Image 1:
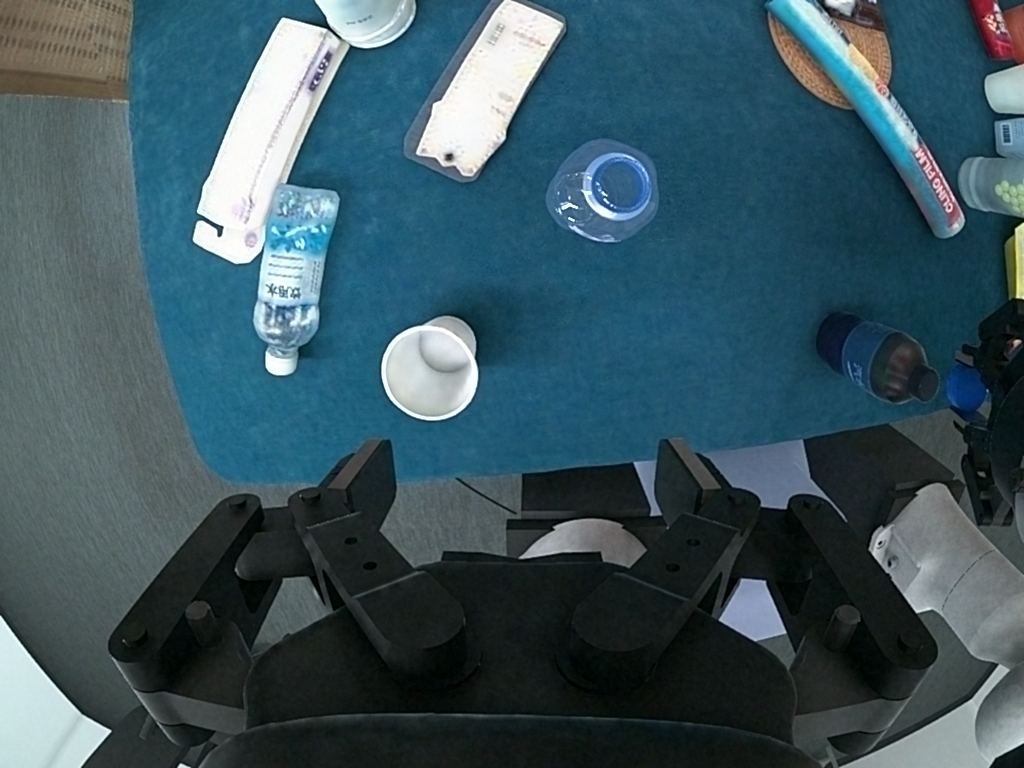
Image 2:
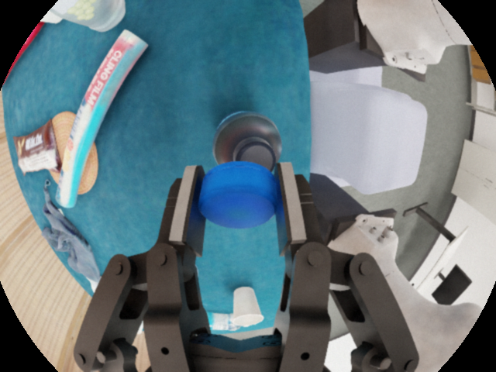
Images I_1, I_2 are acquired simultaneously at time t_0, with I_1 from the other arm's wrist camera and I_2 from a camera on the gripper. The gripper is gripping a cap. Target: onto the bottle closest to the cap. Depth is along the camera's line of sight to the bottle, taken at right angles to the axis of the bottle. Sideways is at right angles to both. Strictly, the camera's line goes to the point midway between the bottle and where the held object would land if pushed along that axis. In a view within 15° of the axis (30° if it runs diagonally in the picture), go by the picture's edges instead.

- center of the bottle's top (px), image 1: [930, 386]
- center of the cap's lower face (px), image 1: [964, 384]
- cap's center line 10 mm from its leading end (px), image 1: [970, 388]
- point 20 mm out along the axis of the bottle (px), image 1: [946, 396]
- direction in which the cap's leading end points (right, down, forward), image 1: [0.45, -0.22, 0.86]
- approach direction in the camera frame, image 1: [0.03, -0.35, 0.94]
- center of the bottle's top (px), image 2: [256, 162]
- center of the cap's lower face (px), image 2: [239, 186]
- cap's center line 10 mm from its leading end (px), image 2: [238, 203]
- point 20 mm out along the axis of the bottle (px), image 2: [262, 173]
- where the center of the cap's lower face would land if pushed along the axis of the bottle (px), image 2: [234, 162]
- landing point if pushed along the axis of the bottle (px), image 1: [934, 368]
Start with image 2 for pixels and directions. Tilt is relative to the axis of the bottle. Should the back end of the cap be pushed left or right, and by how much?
Right, 14°
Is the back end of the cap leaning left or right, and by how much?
Left, 14°
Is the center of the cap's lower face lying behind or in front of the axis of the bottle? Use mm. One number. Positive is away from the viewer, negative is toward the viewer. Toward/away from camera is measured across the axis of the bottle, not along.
-5.6
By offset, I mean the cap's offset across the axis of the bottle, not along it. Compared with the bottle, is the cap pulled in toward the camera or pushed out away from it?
Pulled in
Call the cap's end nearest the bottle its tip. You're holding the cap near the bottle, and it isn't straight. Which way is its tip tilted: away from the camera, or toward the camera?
toward
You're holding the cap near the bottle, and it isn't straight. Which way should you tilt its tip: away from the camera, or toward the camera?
away
